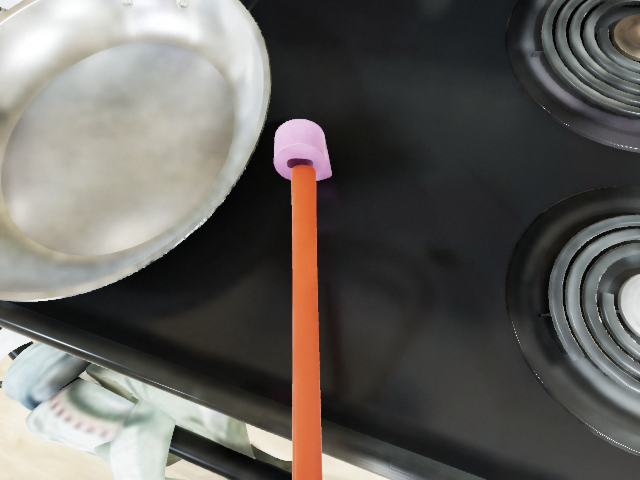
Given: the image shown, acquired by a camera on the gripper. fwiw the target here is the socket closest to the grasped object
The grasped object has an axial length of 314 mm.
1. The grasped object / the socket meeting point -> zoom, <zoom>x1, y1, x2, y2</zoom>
<zoom>260, 130, 360, 230</zoom>
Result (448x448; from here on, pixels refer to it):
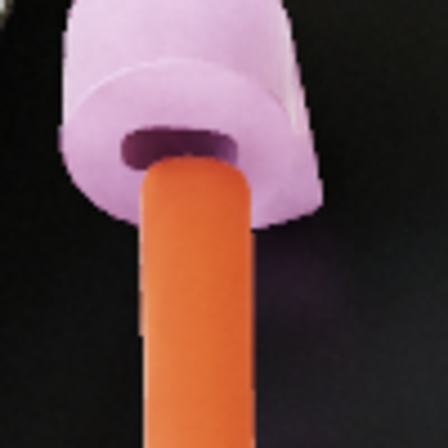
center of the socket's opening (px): [179, 152]
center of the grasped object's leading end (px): [195, 165]
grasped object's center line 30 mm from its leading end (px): [196, 330]
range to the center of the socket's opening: 25.0 cm
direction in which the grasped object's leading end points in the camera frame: [-0.03, -0.87, 0.50]
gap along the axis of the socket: 2.8 mm
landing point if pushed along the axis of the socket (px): [194, 151]
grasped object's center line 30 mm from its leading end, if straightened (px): [197, 322]
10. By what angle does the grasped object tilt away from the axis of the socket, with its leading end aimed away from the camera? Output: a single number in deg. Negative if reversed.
-3.5
